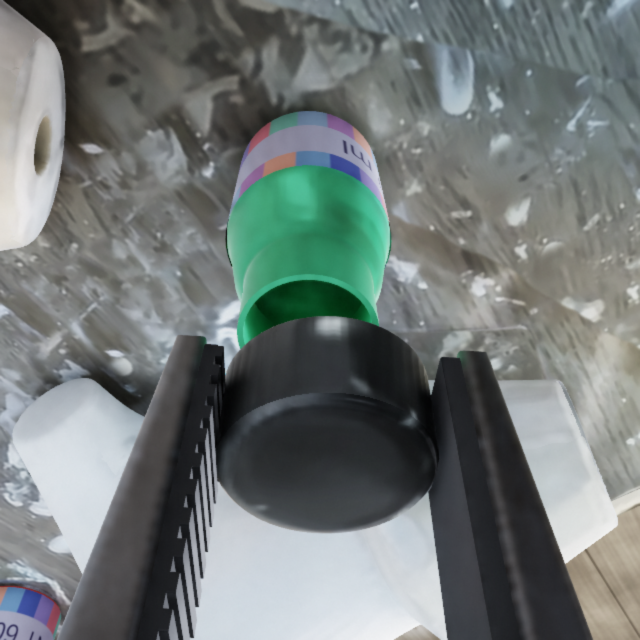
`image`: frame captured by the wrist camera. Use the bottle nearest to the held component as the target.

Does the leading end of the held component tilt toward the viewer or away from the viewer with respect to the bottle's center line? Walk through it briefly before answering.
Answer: If it were straight, the held component would be seen about 41° from end-on
It's seen about 47° from end-on
Its rear end leans 47 - 41 = 6° away from the viewer, so its leading end points toward the viewer
So: toward
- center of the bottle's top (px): (308, 335)
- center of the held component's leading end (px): (326, 392)
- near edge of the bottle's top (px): (307, 273)
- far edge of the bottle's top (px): (309, 390)
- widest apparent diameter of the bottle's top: 143 px
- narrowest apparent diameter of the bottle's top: 115 px
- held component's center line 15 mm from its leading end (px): (326, 462)
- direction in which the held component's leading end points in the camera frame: [0.00, -0.65, 0.76]
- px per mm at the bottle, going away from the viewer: 4.1
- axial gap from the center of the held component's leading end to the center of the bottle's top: 17.2 mm
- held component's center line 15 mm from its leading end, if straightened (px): (328, 456)
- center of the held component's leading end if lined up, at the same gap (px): (308, 393)
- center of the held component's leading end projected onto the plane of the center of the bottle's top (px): (324, 334)
